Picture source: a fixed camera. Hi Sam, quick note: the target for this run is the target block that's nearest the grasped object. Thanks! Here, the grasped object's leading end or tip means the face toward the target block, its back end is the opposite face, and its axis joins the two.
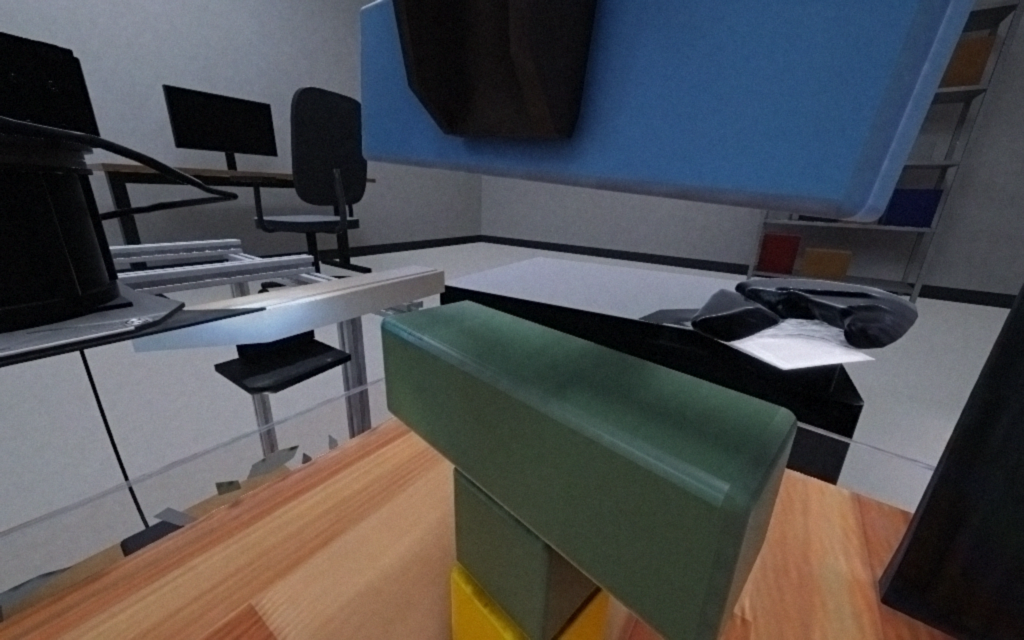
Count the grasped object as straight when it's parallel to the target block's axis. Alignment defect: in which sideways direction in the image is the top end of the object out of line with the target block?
Right
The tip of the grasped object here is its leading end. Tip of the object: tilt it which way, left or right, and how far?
5° to the right
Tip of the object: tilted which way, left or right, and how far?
5° to the left
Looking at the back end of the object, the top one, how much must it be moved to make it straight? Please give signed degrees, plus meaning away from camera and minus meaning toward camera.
+2°
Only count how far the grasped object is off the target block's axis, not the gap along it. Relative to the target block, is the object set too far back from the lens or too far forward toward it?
Too far forward toward the lens, 2.1 mm.
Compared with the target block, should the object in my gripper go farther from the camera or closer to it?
It should go farther from the camera.
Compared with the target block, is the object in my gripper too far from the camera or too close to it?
It's too close to the camera.
